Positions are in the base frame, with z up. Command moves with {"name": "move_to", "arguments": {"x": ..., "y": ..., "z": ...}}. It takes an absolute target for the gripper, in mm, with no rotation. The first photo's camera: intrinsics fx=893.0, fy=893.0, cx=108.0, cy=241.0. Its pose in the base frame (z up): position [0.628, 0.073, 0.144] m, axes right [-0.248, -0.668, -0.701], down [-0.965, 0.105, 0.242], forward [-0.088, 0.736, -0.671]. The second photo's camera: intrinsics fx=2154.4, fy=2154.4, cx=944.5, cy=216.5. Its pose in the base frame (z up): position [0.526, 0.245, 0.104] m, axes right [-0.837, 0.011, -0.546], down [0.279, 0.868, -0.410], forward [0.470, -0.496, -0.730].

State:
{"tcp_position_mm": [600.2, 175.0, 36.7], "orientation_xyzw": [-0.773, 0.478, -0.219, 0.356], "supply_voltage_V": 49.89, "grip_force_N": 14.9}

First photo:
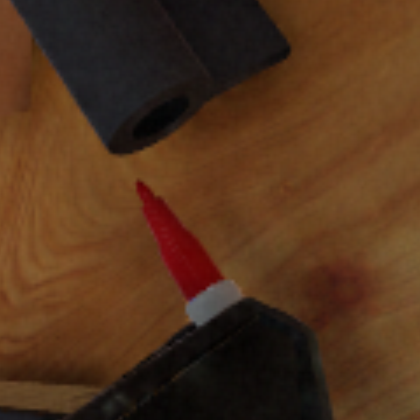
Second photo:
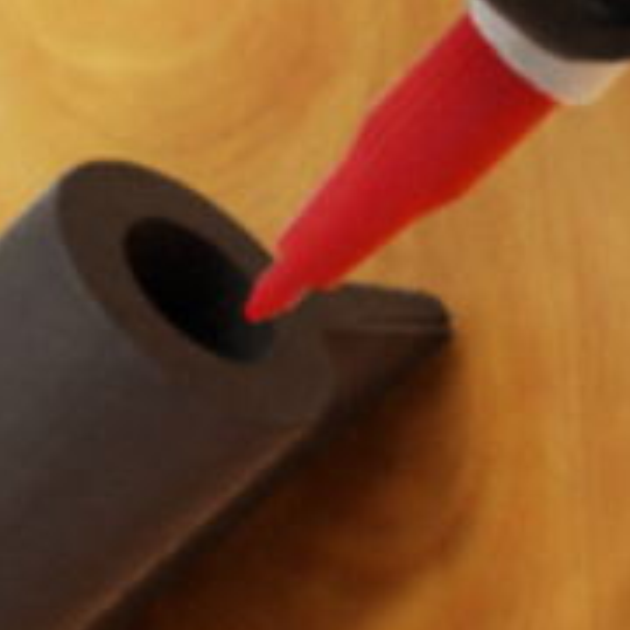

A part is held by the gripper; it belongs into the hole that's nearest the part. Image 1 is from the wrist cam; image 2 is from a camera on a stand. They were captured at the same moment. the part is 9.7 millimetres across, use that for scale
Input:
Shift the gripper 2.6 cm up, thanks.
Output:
{"name": "move_to", "arguments": {"x": 600.2, "y": 175.0, "z": 62.7}}

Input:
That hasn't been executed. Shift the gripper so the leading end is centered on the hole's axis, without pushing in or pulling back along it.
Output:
{"name": "move_to", "arguments": {"x": 604.5, "y": 166.1, "z": 33.3}}
